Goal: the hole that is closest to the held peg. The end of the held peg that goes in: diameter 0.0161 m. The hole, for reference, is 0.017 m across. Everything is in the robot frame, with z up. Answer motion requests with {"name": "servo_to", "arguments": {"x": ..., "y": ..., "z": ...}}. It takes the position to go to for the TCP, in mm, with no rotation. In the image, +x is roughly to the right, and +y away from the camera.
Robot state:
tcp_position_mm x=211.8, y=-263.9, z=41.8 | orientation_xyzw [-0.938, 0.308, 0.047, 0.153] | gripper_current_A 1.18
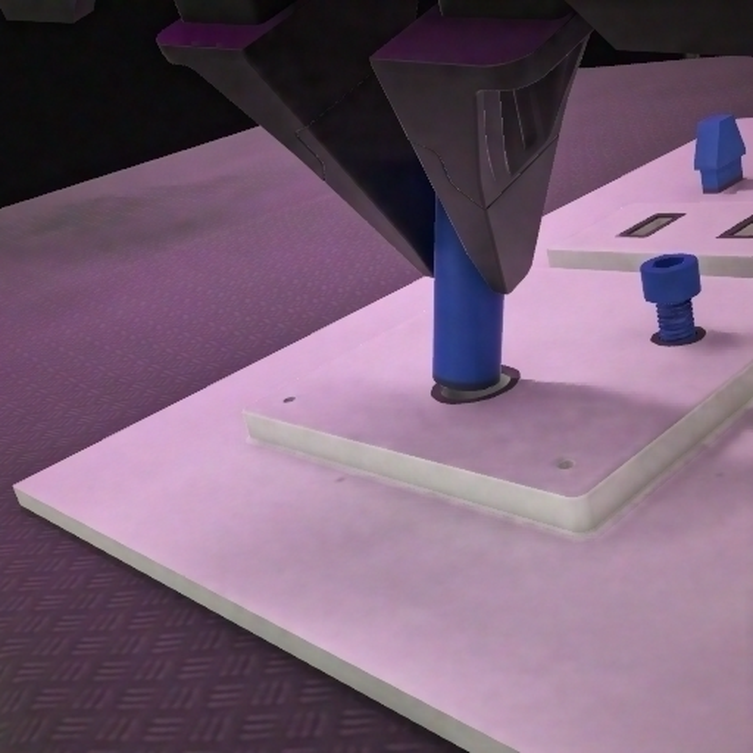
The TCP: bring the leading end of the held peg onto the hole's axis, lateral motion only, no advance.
{"name": "servo_to", "arguments": {"x": 213.3, "y": -261.1, "z": 41.8}}
